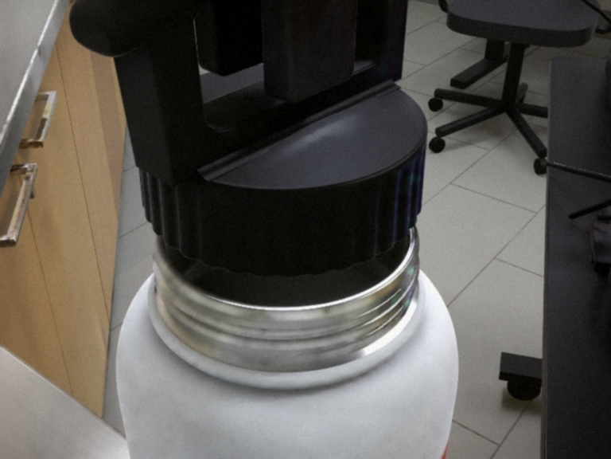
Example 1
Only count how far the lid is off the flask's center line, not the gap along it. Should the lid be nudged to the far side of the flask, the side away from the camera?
No

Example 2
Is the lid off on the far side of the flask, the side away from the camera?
Yes

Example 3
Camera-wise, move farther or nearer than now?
Nearer

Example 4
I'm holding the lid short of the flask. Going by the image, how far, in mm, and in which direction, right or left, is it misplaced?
1 mm, left
